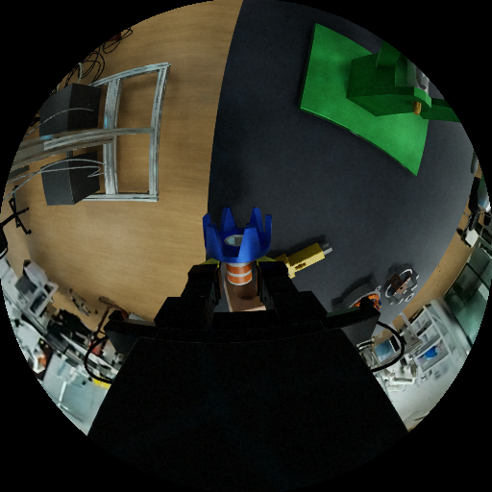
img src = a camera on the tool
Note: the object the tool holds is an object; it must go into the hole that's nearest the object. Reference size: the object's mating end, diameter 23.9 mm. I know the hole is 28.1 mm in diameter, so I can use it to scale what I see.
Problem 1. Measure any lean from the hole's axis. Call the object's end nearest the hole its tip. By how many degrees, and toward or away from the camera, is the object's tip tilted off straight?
6 degrees, toward the camera.
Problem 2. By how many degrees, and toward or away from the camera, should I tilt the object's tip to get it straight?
6 degrees, away from the camera.
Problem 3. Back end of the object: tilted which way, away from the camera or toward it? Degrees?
Away from the camera, 6°
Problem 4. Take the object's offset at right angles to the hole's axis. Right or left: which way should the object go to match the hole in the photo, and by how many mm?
Right, 7 mm
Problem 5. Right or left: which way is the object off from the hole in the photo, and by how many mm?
Left, 7 mm
